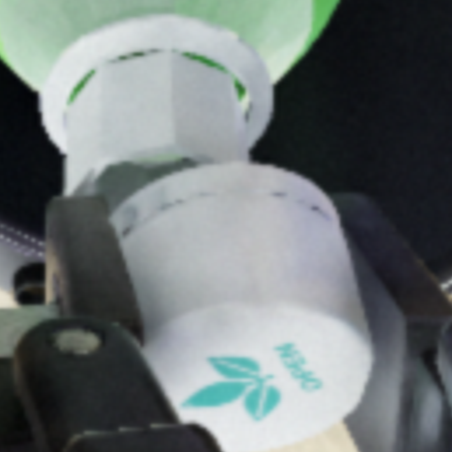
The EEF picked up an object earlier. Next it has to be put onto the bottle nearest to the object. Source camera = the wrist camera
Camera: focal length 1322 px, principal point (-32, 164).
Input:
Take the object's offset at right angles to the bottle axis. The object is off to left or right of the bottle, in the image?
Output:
Right
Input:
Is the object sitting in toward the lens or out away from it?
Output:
in
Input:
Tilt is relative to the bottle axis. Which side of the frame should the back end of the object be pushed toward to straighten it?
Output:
Left
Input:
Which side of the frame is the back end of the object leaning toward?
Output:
Right
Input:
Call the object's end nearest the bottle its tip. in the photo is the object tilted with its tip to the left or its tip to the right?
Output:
left
